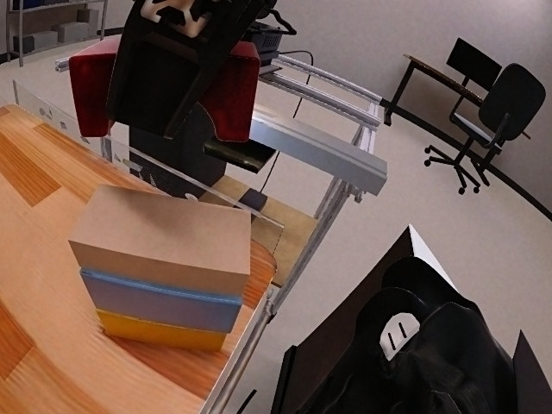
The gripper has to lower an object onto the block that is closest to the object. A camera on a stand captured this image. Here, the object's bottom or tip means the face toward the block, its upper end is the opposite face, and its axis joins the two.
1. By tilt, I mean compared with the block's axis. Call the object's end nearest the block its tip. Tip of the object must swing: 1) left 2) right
1
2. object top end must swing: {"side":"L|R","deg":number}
{"side":"R","deg":6}
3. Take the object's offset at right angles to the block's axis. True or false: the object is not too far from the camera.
False
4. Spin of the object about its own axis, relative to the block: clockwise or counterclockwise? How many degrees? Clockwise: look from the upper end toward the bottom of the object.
counterclockwise, 5 degrees
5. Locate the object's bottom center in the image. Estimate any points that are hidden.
[167, 120]
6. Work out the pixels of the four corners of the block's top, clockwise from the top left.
[99, 182], [251, 210], [251, 275], [65, 239]
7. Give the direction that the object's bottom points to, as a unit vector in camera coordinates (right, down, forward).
[-0.19, 0.72, 0.66]
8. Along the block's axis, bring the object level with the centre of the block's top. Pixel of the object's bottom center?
[164, 165]
